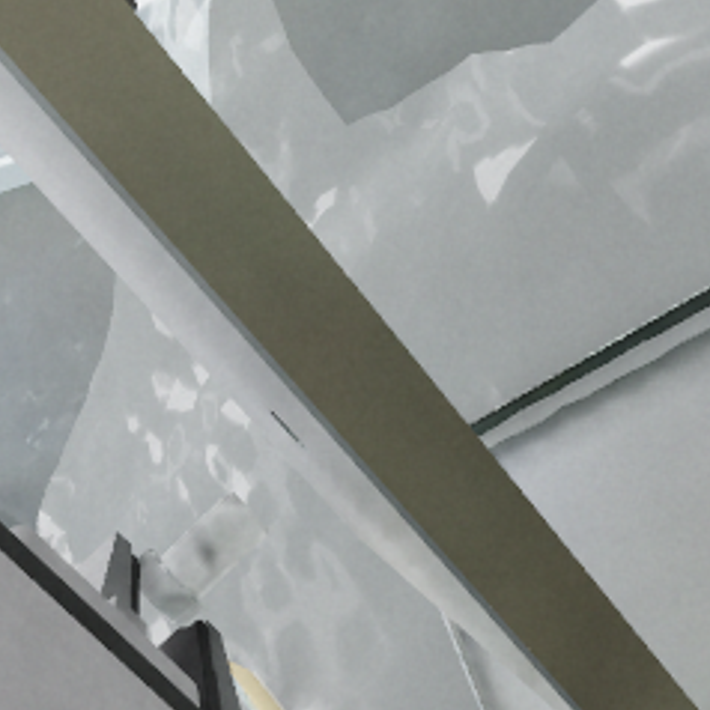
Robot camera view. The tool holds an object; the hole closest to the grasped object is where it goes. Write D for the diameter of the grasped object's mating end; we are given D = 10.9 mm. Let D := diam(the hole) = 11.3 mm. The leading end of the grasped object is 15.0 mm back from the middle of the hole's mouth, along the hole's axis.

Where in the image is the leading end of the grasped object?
(251, 510)
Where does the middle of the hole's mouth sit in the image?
(290, 432)
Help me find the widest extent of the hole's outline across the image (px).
62
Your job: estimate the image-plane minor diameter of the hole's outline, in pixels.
4
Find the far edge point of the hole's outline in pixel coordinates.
(289, 433)
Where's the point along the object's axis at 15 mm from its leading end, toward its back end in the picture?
(193, 565)
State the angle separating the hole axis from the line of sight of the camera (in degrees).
86.5
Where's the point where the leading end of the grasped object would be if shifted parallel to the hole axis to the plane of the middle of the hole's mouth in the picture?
(310, 454)
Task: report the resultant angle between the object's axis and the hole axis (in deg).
2.3
